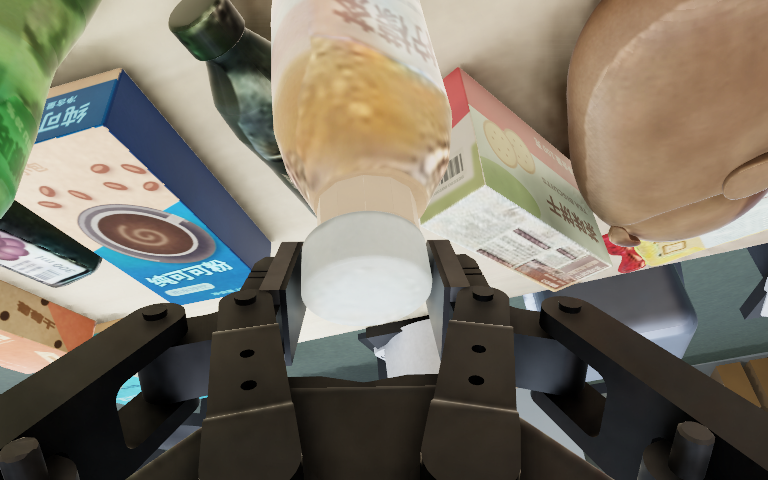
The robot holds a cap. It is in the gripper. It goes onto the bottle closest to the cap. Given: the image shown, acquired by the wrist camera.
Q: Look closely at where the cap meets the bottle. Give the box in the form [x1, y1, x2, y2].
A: [290, 140, 480, 330]
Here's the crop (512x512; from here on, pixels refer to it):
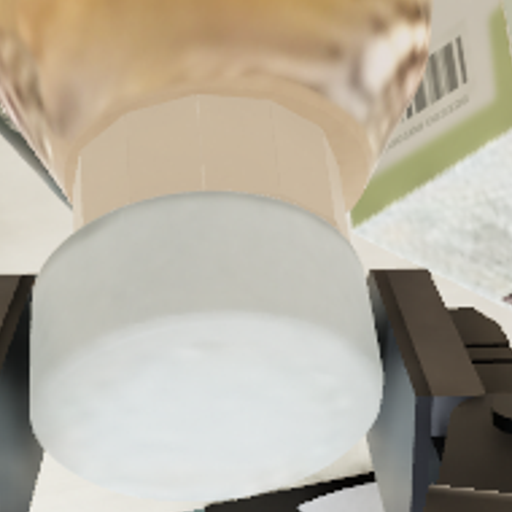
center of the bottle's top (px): (213, 270)
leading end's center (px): (199, 297)
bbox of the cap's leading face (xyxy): [32, 187, 364, 388]
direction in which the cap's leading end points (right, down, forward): [-0.09, -0.79, 0.61]
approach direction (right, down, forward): [-0.08, -0.84, 0.53]
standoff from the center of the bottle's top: 4.9 mm
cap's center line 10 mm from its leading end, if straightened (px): (204, 373)
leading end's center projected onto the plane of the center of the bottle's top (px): (196, 262)

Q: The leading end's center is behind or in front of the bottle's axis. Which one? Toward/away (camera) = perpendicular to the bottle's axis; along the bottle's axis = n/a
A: in front

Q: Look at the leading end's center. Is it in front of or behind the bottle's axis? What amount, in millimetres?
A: in front, 2.1 mm

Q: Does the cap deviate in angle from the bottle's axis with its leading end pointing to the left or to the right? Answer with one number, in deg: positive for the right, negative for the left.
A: -1

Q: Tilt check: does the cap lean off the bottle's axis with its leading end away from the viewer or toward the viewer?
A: away

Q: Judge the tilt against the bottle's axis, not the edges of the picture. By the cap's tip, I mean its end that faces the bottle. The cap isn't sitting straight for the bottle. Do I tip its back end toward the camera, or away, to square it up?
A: Away
